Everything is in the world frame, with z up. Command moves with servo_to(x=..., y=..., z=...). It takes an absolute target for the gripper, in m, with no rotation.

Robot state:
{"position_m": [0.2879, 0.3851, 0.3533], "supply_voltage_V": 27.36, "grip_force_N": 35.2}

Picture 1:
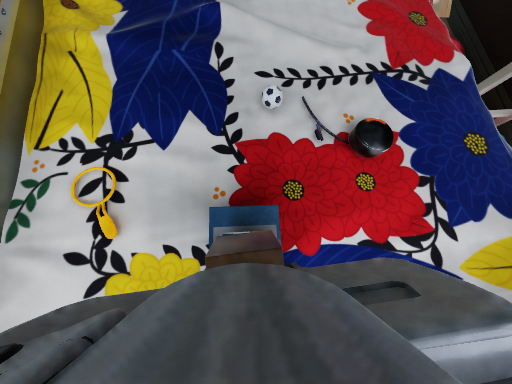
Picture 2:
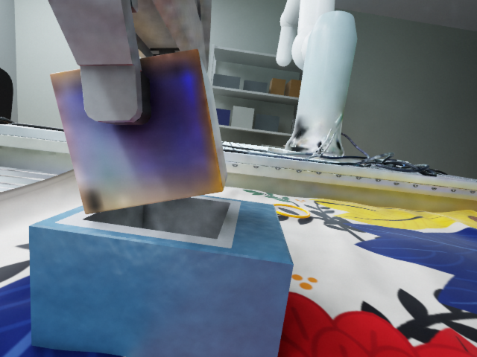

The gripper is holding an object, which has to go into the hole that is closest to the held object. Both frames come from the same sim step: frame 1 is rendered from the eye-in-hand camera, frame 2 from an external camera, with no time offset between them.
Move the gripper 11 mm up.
servo_to(x=0.2879, y=0.3851, z=0.3643)
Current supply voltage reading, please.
27.36 V
